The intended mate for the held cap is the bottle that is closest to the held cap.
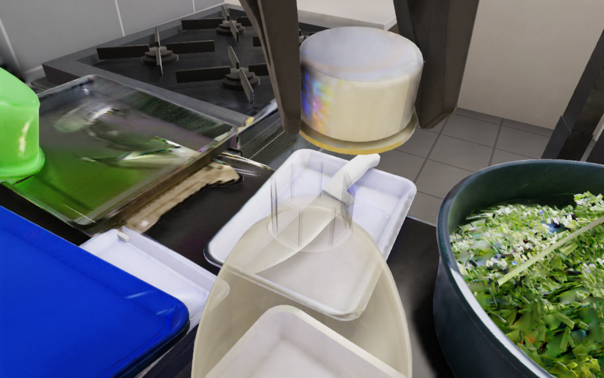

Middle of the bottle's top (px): x=312, y=184
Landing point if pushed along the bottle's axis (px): x=345, y=180
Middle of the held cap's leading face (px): x=352, y=115
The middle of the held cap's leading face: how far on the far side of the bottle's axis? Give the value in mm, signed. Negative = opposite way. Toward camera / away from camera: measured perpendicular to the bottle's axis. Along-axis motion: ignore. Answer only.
3
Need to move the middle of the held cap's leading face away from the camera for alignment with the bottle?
No
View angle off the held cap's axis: 56.6 deg
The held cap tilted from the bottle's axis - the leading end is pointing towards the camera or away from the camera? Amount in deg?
6.2 deg away
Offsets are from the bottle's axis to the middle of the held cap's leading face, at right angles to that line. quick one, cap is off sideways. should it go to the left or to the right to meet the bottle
to the left
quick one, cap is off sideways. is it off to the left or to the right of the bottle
to the right
